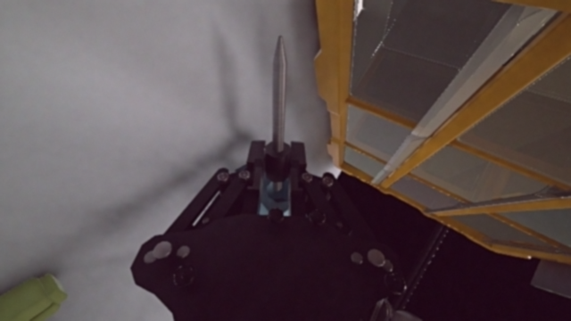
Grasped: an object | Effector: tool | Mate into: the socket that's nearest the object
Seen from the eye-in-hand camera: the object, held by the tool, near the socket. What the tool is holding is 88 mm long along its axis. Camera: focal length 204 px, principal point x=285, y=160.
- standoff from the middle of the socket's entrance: 1.3 mm
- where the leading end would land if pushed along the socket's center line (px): x=277, y=190
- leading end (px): x=277, y=189

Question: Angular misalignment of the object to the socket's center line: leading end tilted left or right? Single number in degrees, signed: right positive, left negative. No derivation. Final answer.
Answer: 0

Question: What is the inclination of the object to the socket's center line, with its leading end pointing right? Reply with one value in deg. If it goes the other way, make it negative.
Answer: 0
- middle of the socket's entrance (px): x=280, y=190
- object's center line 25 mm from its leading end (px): x=277, y=161

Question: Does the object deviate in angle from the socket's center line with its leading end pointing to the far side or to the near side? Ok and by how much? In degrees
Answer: 7° to the near side

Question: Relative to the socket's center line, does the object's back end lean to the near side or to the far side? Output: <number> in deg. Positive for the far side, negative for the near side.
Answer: +7

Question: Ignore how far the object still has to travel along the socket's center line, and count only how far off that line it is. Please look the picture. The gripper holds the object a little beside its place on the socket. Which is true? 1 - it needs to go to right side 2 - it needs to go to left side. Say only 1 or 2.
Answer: 1

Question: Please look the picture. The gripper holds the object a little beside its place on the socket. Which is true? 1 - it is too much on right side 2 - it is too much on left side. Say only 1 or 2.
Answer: 2
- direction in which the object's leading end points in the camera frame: [-0.04, 0.73, 0.68]
